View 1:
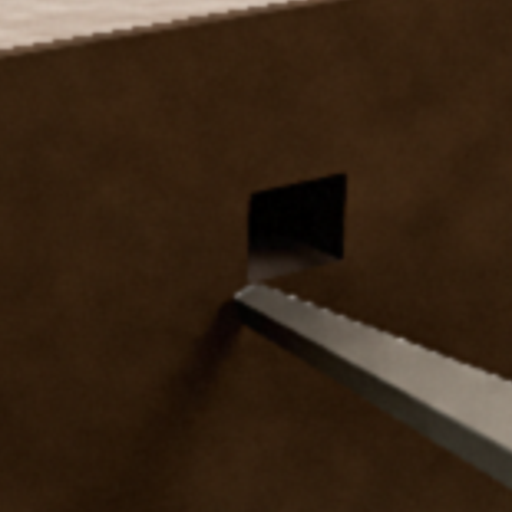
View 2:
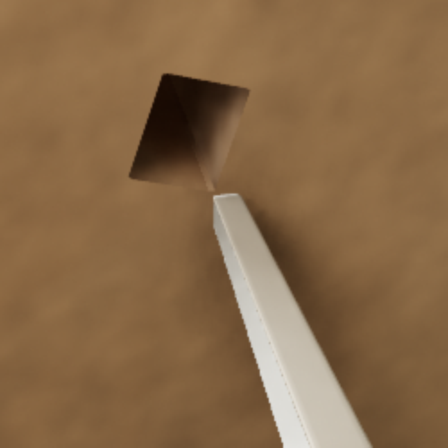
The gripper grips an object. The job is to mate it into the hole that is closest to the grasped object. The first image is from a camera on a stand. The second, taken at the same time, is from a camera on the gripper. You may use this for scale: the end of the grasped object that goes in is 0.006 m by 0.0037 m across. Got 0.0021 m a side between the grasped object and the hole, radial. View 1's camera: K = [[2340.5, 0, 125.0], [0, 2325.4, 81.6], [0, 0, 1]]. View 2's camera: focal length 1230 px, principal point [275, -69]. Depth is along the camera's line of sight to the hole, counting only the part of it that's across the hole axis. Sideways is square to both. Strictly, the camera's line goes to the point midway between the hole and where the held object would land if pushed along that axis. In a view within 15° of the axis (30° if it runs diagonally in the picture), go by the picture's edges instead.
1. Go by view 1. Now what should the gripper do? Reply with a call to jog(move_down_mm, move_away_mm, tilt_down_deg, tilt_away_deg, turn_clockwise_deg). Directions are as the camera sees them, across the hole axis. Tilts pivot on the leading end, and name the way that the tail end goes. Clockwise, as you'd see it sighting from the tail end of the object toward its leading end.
jog(-7.3, 2.4, 0, 0, 17)
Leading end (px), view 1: [244, 300]
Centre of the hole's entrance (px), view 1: [297, 227]
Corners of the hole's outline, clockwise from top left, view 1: [249, 193], [346, 172], [343, 260], [247, 284]
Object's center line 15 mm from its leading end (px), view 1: [365, 360]
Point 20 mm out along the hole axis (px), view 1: [462, 302]
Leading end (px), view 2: [225, 204]
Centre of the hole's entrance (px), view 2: [189, 133]
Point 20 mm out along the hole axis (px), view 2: [244, 276]
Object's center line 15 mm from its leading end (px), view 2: [269, 311]
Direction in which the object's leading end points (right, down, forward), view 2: [-0.26, -0.34, 0.90]
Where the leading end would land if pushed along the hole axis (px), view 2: [223, 200]
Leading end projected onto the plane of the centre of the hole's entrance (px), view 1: [239, 298]
